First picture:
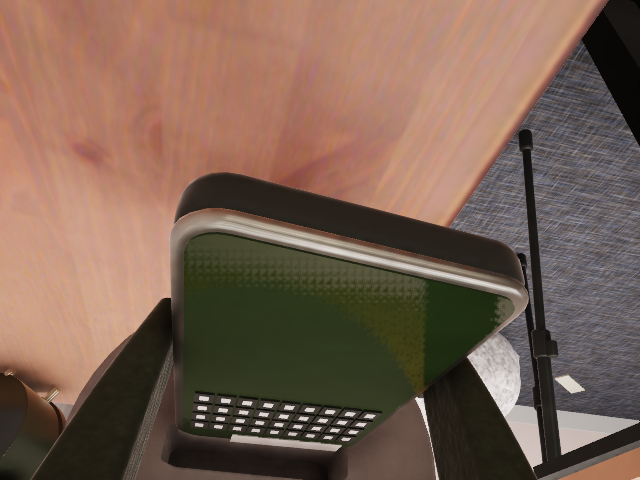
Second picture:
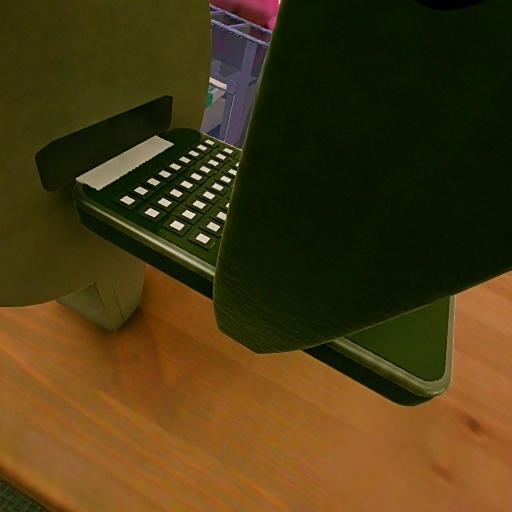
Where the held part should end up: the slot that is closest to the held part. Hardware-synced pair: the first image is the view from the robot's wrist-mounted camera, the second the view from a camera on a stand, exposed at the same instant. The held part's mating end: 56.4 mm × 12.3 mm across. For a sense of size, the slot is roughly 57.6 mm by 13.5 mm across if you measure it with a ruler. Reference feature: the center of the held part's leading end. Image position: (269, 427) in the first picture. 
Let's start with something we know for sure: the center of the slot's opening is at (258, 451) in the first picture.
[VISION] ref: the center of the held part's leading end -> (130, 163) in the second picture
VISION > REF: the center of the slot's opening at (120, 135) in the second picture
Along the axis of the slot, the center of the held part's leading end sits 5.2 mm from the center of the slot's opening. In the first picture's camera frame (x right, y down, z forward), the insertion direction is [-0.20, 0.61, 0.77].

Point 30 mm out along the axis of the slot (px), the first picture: (270, 419)
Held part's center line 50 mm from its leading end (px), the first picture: (298, 363)
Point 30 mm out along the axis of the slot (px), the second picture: (205, 176)
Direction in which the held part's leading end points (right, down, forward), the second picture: [-0.89, -0.44, 0.09]
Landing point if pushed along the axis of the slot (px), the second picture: (116, 156)
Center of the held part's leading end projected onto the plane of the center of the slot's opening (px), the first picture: (267, 432)

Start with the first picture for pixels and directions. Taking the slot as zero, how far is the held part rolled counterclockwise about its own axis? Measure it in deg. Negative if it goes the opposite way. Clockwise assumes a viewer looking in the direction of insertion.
1

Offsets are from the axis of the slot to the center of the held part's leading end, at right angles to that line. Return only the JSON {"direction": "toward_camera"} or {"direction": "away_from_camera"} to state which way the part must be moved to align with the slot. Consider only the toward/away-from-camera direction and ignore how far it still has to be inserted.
{"direction": "toward_camera"}

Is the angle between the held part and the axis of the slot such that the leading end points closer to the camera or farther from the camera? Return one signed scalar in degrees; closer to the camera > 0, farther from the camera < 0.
-1

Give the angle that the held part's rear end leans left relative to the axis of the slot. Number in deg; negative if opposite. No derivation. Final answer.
-1

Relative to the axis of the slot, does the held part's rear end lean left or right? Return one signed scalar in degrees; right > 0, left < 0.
1

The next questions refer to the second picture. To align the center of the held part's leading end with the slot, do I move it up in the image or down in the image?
Up

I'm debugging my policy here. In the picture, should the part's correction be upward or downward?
Upward
